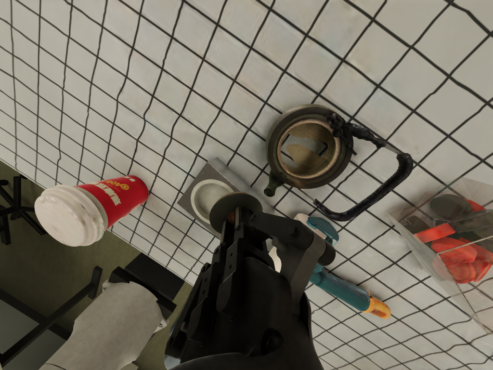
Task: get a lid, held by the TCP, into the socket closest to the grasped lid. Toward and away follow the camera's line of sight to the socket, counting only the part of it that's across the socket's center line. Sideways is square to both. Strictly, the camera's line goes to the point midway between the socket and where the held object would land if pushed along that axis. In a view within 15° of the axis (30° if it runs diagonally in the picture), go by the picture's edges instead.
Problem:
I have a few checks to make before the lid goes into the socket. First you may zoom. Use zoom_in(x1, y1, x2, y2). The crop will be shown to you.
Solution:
zoom_in(140, 120, 320, 300)
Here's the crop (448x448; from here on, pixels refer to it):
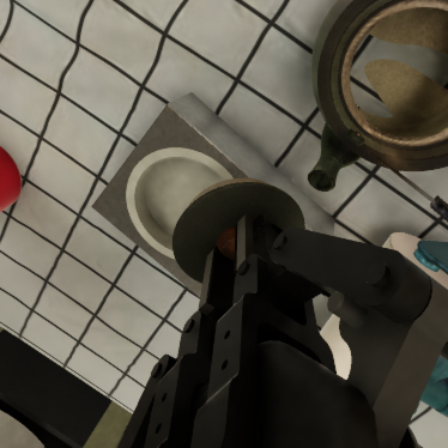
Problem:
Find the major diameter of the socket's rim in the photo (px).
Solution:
109
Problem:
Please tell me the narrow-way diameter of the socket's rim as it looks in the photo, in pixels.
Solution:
91
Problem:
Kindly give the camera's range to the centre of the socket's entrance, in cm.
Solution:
23.4 cm
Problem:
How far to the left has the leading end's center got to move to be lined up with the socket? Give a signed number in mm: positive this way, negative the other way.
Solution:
+26.2
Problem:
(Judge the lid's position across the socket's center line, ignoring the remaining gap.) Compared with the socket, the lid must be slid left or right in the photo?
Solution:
Left
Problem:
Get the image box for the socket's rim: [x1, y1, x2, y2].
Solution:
[134, 156, 237, 255]
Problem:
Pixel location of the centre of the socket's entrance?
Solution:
(184, 208)
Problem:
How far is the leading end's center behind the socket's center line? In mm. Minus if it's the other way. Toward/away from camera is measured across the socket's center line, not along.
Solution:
-30.2
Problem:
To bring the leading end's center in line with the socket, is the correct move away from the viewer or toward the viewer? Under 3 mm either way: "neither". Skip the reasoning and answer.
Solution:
Away
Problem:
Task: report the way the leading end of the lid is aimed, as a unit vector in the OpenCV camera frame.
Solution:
[-0.22, -0.50, 0.84]
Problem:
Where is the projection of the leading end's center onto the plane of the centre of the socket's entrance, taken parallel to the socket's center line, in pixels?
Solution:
(250, 198)
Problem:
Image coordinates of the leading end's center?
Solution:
(236, 222)
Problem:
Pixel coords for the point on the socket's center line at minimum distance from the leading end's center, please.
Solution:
(163, 232)
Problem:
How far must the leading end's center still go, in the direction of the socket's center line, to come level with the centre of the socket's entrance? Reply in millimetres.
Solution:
27.7 mm
